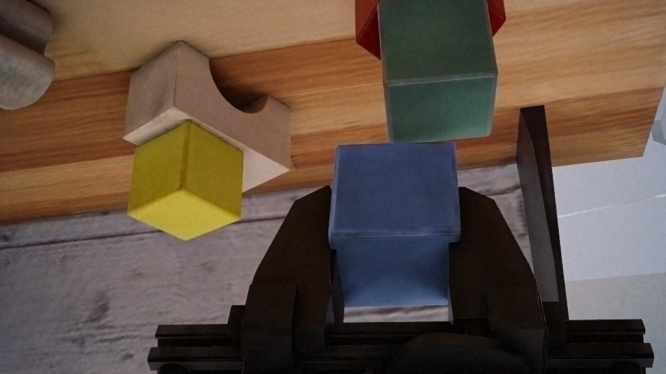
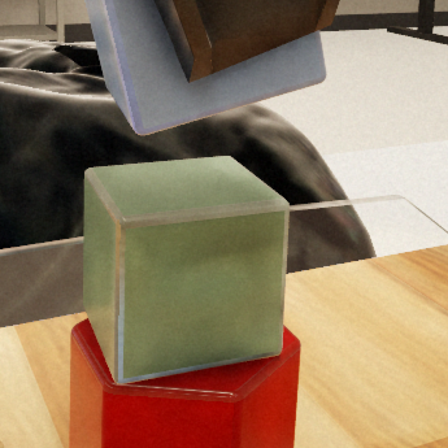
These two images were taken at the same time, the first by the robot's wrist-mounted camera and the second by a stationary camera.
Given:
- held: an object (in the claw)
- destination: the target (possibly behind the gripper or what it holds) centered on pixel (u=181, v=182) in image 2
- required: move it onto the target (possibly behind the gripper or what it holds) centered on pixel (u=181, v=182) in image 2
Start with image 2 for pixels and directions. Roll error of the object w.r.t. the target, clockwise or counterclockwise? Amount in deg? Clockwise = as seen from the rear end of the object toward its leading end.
Clockwise, 3.1°

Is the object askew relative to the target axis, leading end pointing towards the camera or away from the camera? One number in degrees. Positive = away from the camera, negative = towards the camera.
4.3

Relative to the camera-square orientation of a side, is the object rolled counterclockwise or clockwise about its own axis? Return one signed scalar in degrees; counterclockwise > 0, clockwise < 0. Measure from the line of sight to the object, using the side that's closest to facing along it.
11.9

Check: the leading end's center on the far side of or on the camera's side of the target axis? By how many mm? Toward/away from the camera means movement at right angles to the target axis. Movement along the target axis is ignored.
Camera's side, 13 mm

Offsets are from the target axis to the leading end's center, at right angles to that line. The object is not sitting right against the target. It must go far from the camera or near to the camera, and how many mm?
Far from the camera, by 13 mm.

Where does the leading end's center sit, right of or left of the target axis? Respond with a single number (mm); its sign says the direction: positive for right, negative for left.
5

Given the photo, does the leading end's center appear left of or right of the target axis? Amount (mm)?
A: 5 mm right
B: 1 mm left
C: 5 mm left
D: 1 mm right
A
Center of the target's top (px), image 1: [439, 112]
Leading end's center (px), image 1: [394, 181]
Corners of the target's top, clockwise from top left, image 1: [383, 83], [500, 74], [490, 138], [386, 145]
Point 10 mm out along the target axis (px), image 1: [443, 144]
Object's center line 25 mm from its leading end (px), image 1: [400, 258]
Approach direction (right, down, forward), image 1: [-0.03, -0.87, 0.48]
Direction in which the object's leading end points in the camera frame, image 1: [0.00, -0.73, 0.68]
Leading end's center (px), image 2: [210, 88]
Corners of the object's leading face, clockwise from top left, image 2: [107, 93], [265, 48], [331, 82], [137, 140]
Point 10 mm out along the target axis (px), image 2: [182, 127]
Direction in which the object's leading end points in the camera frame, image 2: [0.21, 0.95, 0.23]
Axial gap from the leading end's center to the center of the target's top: 20 mm
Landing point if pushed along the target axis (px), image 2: [208, 208]
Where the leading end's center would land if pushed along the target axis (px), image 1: [389, 117]
